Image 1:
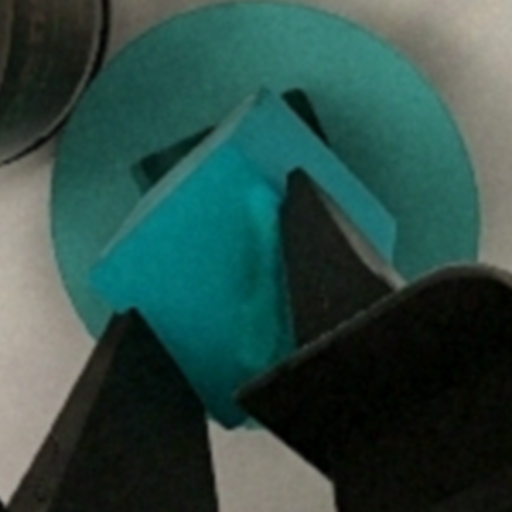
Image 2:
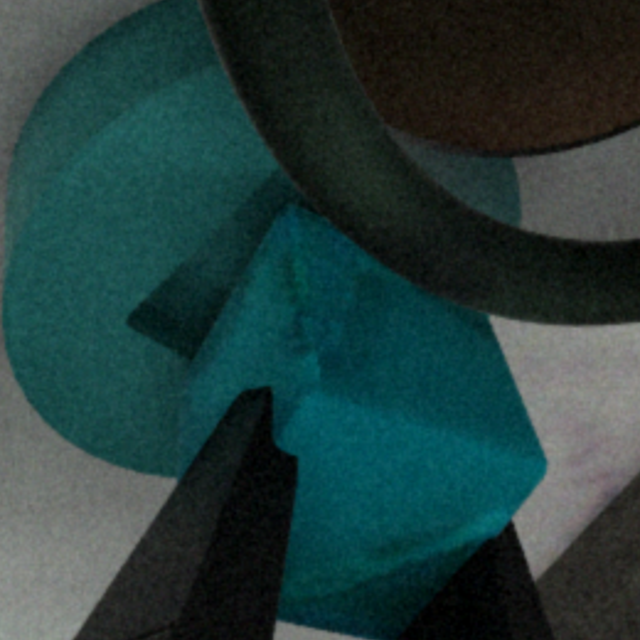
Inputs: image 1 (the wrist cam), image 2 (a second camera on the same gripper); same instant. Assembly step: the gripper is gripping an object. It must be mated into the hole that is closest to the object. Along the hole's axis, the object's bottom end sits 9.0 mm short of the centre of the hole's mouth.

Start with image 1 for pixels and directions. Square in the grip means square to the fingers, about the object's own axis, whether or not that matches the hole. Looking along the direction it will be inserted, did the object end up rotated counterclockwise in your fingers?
Yes
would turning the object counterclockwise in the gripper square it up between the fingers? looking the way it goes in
no
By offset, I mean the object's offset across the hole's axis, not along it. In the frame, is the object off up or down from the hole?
up
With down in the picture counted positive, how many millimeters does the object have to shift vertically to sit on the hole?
3.0 mm
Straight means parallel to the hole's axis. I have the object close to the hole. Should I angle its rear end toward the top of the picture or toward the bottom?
Top
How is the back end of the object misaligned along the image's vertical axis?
Tilted down
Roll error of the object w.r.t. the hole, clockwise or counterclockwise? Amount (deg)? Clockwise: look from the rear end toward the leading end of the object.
18 degrees counterclockwise
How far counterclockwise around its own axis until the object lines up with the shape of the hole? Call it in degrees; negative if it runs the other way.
-18
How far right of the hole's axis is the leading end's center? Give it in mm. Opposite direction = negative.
3.4
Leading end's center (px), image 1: (266, 210)
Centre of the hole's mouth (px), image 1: (254, 215)
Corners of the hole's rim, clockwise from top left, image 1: (128, 165), (301, 85), (389, 268), (210, 343)
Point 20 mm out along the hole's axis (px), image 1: (244, 236)
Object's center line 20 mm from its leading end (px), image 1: (244, 245)
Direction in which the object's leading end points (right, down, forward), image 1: [0.30, -0.15, 0.94]
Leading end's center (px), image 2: (326, 329)
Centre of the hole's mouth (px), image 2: (291, 289)
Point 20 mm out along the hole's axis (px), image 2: (325, 370)
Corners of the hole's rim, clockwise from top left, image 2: (115, 319), (304, 143), (443, 265), (281, 412)
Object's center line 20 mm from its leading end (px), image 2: (345, 415)
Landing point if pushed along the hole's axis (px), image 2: (311, 296)
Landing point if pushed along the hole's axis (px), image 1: (270, 202)
